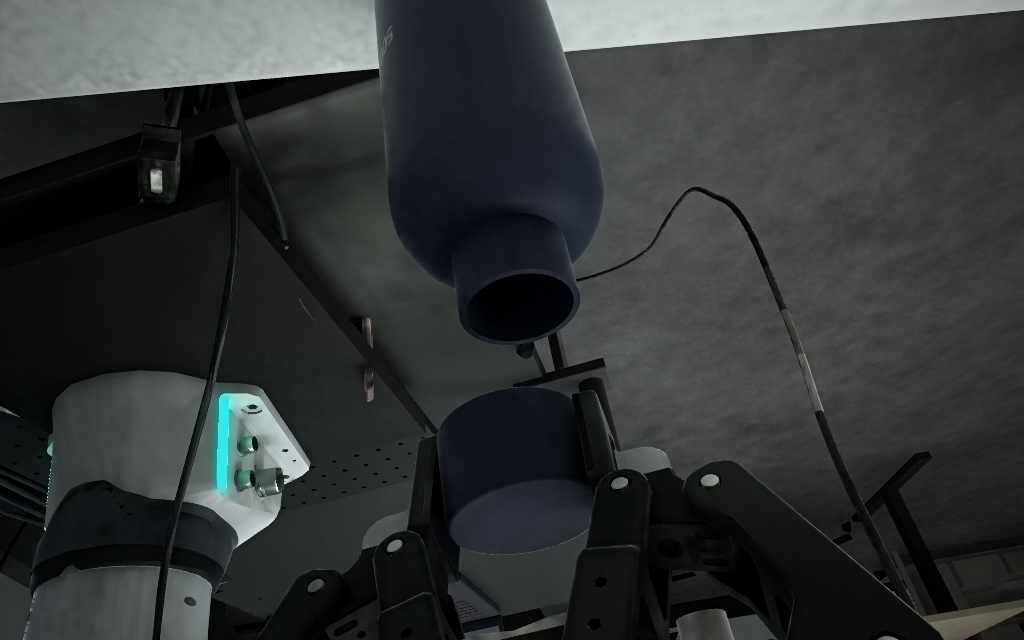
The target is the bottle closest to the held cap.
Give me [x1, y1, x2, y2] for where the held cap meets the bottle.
[300, 200, 660, 560]
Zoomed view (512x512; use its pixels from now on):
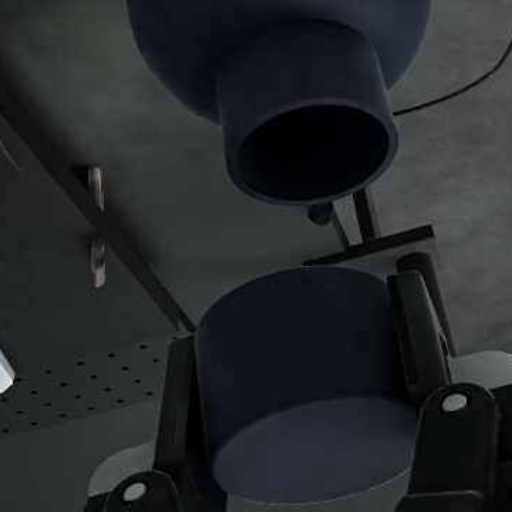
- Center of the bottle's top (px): (313, 155)
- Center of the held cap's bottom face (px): (299, 326)
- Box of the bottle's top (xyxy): [226, 97, 398, 206]
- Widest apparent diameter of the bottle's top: 174 px
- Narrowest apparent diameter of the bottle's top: 104 px
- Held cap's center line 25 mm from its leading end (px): (320, 440)
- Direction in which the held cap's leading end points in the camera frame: [-0.16, -0.74, 0.65]
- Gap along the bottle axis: 32 mm
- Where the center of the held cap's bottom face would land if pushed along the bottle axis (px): (277, 197)
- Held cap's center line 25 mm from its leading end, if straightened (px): (319, 445)
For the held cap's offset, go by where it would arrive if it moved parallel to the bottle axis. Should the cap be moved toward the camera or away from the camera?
toward the camera
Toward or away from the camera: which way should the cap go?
Toward the camera
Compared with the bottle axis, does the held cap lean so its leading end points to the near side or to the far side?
Far side
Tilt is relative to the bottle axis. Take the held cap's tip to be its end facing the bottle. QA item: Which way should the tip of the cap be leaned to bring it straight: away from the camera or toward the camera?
The tip should be leaned 4.5° toward the camera.
